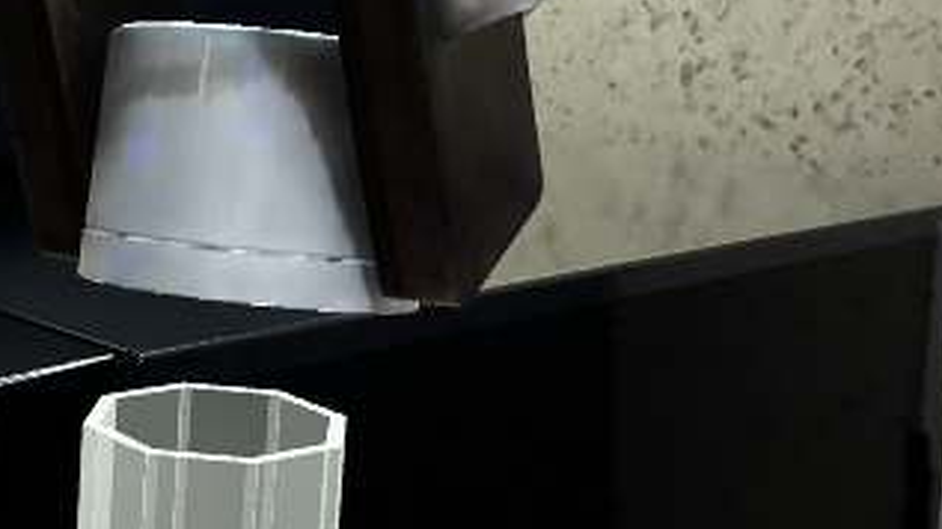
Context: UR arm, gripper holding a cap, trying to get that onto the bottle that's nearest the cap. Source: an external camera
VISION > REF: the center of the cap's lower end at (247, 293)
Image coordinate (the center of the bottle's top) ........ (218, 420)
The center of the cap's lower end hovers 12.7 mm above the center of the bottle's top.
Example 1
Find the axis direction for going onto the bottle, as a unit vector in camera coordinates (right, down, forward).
[-0.06, 0.99, 0.13]
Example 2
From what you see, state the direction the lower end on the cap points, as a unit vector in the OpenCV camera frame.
[-0.10, 0.99, -0.03]
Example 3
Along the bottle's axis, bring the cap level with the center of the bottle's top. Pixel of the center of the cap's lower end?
(238, 429)
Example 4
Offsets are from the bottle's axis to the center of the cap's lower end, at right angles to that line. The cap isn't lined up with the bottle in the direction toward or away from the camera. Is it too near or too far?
Too near
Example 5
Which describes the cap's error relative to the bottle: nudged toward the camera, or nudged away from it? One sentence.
It's nudged toward the camera.
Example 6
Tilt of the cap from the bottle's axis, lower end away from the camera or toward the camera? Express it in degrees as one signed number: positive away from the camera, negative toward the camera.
-9
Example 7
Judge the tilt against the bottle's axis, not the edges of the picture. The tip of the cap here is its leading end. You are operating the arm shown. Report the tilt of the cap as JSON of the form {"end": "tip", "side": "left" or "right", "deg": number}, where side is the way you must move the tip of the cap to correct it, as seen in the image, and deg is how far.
{"end": "tip", "side": "right", "deg": 2}
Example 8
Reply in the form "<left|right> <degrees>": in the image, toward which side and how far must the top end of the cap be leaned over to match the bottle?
left 2
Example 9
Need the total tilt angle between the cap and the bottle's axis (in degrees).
9
